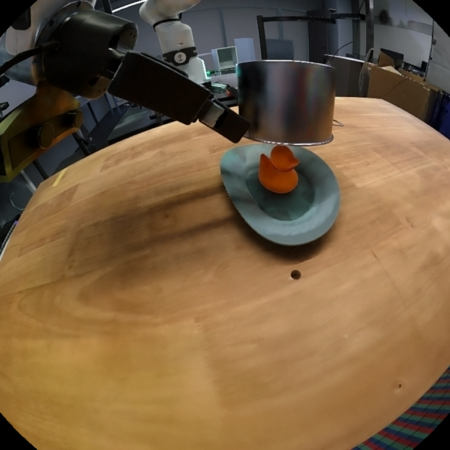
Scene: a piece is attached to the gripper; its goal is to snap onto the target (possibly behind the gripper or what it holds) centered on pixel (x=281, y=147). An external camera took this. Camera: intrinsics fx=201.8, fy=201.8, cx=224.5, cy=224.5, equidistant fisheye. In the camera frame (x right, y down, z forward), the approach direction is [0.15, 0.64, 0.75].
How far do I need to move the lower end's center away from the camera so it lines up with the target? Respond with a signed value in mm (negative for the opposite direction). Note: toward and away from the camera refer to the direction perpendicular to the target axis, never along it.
-11
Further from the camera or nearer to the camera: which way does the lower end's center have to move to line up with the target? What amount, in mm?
nearer, 11 mm
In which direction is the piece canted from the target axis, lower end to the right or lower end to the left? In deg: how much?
left, 1 degree
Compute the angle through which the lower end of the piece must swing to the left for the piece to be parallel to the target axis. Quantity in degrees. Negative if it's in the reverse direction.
-1
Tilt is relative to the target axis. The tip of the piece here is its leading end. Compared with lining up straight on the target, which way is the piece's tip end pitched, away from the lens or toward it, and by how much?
Toward the lens, 8°
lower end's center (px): [285, 130]
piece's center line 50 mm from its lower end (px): [285, 81]
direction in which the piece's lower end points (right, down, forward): [0.09, 0.74, 0.66]
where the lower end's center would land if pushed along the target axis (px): [285, 142]
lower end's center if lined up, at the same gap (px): [281, 135]
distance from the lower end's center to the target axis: 12 mm
